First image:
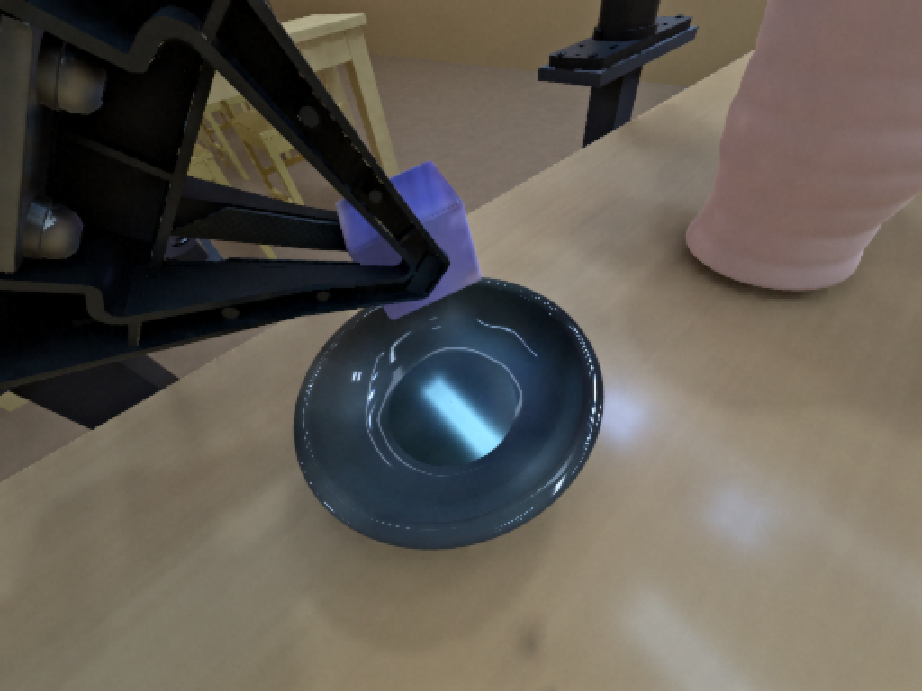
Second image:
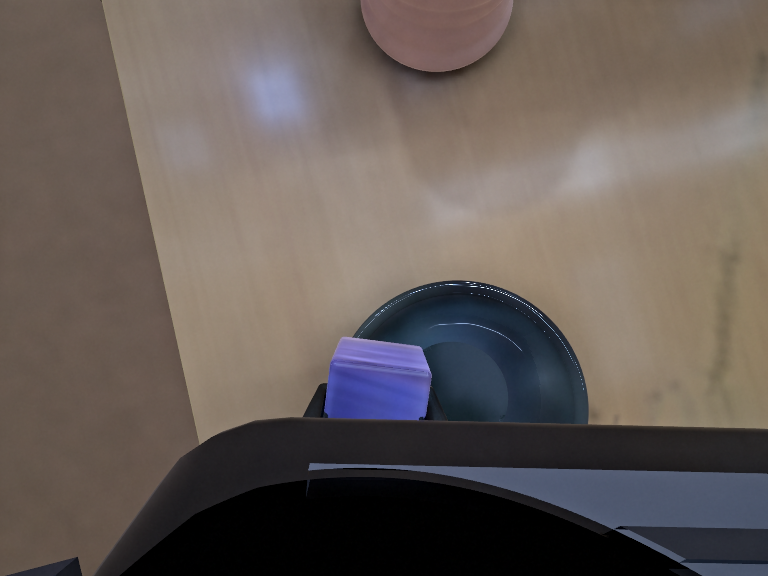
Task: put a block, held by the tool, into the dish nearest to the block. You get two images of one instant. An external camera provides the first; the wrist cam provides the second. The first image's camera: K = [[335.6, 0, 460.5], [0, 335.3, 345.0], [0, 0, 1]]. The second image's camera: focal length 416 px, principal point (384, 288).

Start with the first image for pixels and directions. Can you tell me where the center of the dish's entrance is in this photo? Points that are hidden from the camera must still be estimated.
(441, 372)
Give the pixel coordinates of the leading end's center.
(426, 276)
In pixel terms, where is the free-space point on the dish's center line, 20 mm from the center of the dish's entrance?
(428, 327)
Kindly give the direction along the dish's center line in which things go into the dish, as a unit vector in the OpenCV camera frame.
[0.13, 0.64, 0.76]
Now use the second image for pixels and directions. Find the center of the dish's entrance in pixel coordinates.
(458, 409)
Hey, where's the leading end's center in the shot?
(375, 386)
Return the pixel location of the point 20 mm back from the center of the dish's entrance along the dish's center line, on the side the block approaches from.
(469, 426)
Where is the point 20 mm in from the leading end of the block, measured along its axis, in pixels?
(374, 410)
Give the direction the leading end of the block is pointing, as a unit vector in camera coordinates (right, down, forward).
[-0.01, -0.11, 0.99]
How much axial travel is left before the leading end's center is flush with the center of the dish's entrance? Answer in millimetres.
12 mm
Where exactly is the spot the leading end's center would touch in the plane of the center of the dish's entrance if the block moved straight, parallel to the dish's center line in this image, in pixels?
(376, 379)
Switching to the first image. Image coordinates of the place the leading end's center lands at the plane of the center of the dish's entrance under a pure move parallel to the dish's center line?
(433, 303)
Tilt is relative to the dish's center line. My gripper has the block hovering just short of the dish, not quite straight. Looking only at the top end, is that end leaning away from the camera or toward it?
Toward the camera.
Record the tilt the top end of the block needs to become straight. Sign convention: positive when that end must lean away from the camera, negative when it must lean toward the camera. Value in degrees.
3°
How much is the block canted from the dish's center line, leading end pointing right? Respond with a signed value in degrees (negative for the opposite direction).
7
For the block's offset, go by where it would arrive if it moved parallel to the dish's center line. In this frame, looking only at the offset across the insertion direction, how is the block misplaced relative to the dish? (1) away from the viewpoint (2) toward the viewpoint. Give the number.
1
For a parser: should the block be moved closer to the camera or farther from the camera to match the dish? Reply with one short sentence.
It should be moved closer to the camera.
